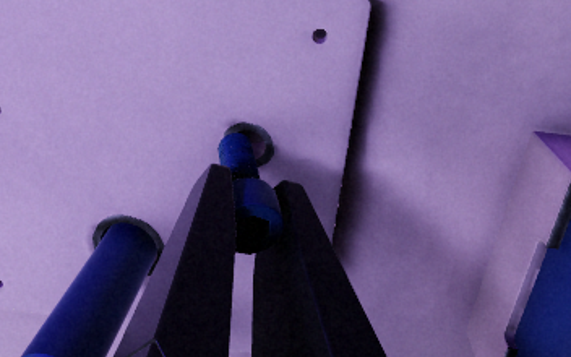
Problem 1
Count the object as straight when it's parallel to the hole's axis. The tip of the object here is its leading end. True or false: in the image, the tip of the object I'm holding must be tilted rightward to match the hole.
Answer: True
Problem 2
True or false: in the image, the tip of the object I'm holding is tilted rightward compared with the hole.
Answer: False
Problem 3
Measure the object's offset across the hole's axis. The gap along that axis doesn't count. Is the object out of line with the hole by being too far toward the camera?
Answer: Yes
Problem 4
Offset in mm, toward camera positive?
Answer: 0.7 mm
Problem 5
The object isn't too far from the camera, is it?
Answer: No, it isn't.
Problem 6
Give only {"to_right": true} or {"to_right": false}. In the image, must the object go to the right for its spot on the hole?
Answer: {"to_right": true}
